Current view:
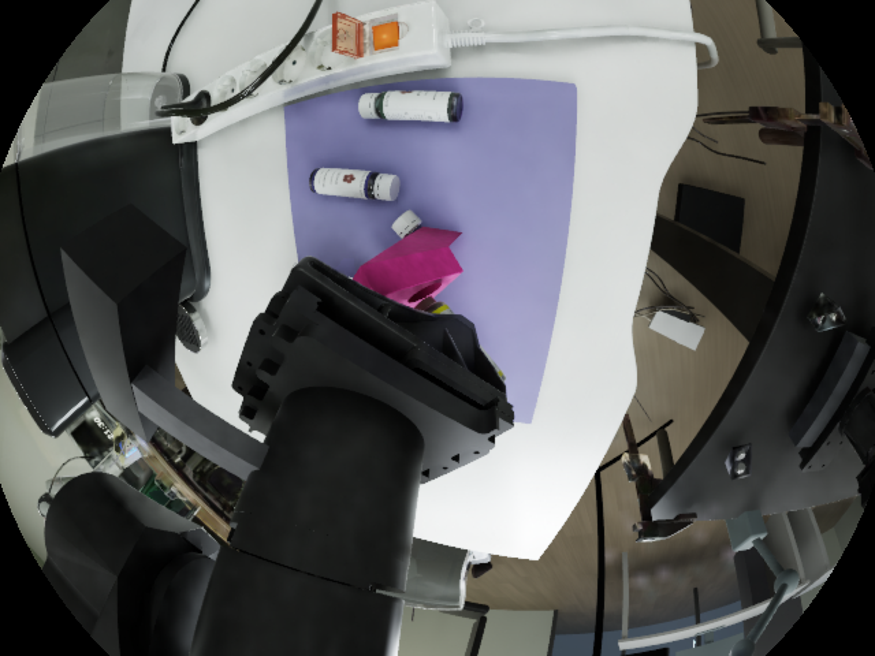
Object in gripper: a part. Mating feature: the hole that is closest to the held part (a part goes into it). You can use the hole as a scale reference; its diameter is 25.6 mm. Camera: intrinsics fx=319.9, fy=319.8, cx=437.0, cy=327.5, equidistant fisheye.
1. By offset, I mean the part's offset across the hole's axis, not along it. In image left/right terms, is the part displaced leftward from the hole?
Yes

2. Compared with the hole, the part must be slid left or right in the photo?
Right

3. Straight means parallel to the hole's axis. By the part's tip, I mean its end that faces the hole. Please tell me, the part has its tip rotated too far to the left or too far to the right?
Too far to the left.
